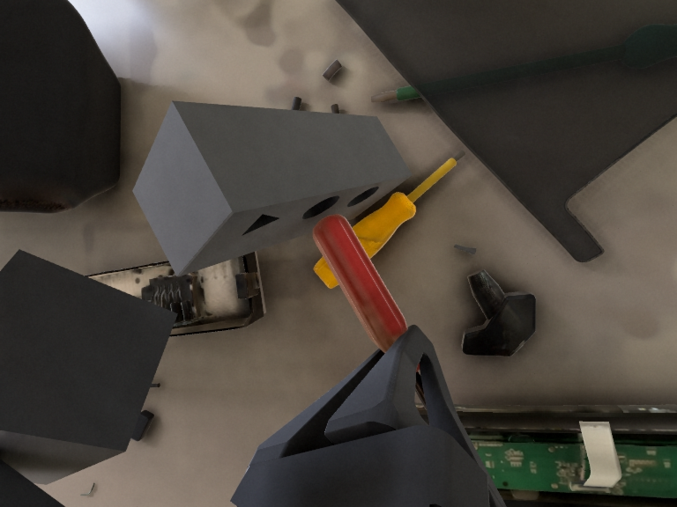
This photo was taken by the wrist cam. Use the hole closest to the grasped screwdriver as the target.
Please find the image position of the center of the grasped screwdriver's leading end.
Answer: (324, 218)

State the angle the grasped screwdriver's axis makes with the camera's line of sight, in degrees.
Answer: 78.2

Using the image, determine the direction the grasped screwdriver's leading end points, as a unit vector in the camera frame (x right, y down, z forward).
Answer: [-0.50, -0.86, 0.10]

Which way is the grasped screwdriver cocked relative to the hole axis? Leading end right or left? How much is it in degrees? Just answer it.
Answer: 0.4 degrees left

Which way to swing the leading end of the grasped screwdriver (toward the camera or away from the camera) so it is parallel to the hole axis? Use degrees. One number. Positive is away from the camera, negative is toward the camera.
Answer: -0.6

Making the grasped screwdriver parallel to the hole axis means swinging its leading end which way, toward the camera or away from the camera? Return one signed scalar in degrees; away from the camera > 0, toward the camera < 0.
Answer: -0.6

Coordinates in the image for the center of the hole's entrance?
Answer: (320, 207)

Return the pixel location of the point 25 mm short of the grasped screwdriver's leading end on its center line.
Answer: (351, 265)

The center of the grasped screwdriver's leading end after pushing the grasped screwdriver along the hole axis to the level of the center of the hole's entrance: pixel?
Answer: (320, 211)

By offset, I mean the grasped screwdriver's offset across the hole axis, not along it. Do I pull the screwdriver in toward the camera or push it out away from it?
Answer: Pull it in toward the camera, 6 mm.

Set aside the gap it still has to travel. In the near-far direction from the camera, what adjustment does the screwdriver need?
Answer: Move it nearer the camera.

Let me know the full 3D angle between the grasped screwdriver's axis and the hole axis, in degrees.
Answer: 0.7
